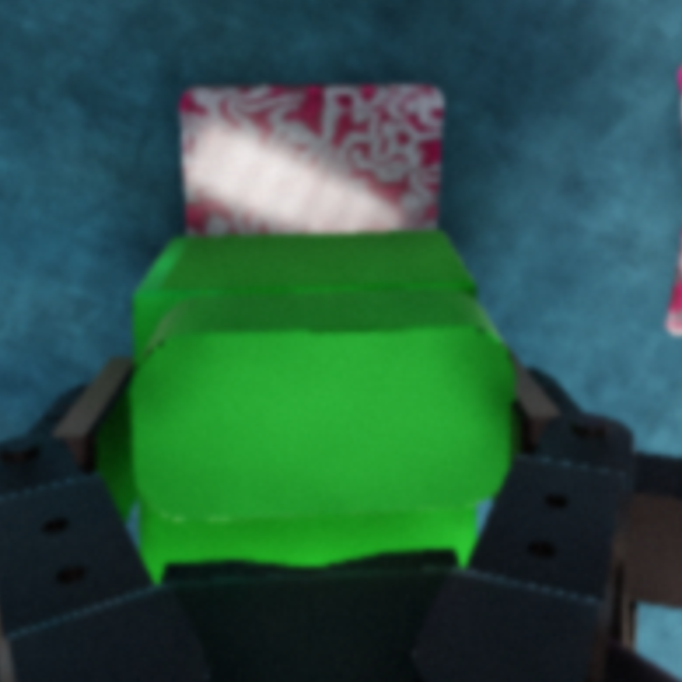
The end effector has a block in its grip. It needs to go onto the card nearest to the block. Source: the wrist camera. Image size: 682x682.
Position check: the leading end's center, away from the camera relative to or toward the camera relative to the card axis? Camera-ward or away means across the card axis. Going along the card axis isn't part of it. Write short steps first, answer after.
Leading end at (311, 369), card at (313, 265)
Gap along the axis ≈ 10.0 mm
Pushed straight on, it lands at (310, 341)
Its miss has a component of 75.9 px away from the camera
Scale that way ≈ 3.71 px/mm
Offset = 75.9 / 3.71 = 20.5 mm
Final answer: away

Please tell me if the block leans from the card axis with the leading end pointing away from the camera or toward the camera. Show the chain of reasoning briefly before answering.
Leading end at (311, 369)
50 mm back along its center line: (308, 509)
If it were straight, that would be at (314, 570)
The difference has a component of 53.9 px toward the camera
At about 4.86 px/mm, that's 53.9 / 4.86 = 11.1 mm
Its rear end leans asin(11.1 / 50) = 13° that way, so its leading end points away from the camera
Final answer: away

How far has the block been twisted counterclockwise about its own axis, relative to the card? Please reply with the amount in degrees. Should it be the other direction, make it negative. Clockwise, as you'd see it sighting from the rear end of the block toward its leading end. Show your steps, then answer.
Across its leading end, its midline runs from (174, 374) to (444, 364)
Matched to the card, that would run from (174, 373) to (444, 365)
So it's rolled about 1° counterclockwise
Final answer: 1

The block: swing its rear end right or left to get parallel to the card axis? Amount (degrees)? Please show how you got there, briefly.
Leading end at (311, 369)
50 mm back along its center line: (308, 509)
If it were straight, that would be at (314, 570)
The difference has a component of 4.7 px left
At about 6.2 px/mm, that's 4.7 / 6.2 = 0.8 mm
Its rear end leans asin(0.8 / 50) = 1° that way, so its leading end points right
Final answer: right, 1°

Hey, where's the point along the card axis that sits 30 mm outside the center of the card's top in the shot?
(316, 347)

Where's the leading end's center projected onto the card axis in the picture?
(314, 289)
